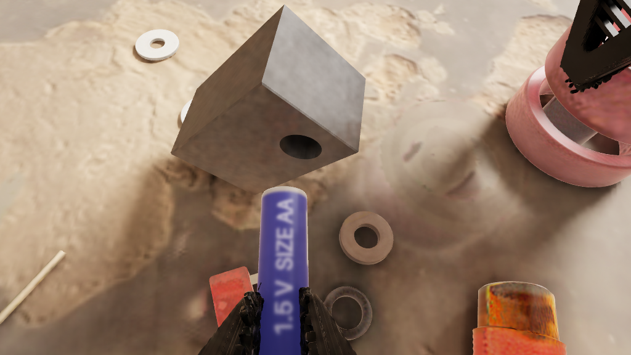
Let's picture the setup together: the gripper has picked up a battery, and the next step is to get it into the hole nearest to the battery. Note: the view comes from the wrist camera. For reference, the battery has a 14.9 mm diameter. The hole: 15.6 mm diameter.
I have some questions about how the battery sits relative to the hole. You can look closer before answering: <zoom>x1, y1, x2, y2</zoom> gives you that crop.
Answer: <zoom>110, 15, 450, 355</zoom>
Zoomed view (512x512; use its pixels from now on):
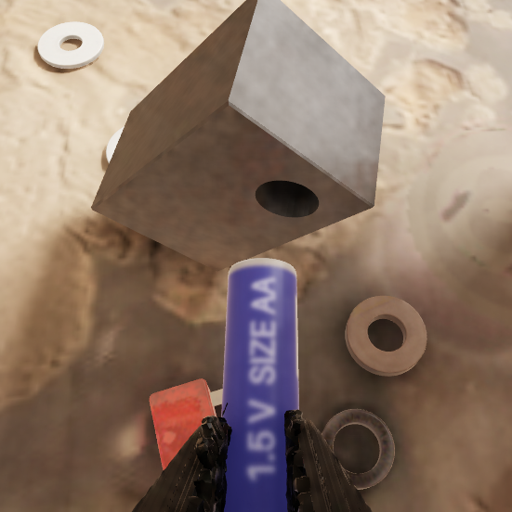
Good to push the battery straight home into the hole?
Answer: Not yet. Tilt the battery's tail end 10° to the left, pivoting on its leading end. Shift the battery 2.5 mm to the right and 1.7 mm further from the camera. Then slide it straight in.
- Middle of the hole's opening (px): (287, 199)
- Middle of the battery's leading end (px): (262, 265)
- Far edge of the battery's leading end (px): (260, 278)
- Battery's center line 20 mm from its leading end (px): (261, 354)
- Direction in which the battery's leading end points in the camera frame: [-0.03, -0.88, 0.47]
